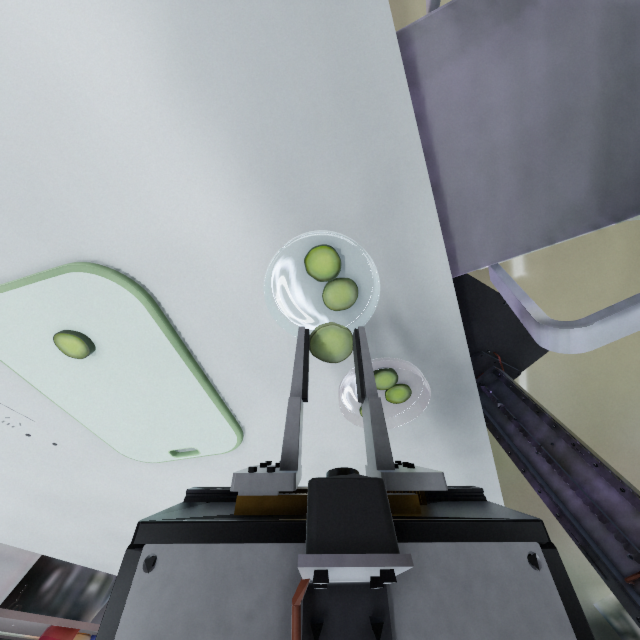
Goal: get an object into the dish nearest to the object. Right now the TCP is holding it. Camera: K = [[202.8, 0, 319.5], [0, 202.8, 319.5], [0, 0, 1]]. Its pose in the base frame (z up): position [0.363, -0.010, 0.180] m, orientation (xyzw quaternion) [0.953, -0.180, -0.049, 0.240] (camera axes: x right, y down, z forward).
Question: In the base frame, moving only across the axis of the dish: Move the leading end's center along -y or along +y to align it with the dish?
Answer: +y
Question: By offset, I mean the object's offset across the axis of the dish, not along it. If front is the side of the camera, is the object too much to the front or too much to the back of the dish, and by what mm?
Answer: Too much to the back, 21.4 mm.
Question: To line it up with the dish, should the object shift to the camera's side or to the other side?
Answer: the camera's side
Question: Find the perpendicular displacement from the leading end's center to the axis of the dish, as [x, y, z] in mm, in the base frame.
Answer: [1.8, 22.0, 0.0]
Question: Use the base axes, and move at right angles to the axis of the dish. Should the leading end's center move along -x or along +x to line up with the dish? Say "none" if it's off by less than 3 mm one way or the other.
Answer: none
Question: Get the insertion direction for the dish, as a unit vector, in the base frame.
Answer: [0.00, 0.00, -1.00]
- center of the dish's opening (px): (321, 295)
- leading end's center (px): (330, 341)
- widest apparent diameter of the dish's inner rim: 113 px
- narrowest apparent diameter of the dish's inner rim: 106 px
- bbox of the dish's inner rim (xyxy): [265, 235, 377, 341]
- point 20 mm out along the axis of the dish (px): (321, 305)
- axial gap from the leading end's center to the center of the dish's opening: 37.2 mm
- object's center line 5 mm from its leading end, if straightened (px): (330, 345)
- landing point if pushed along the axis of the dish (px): (328, 317)
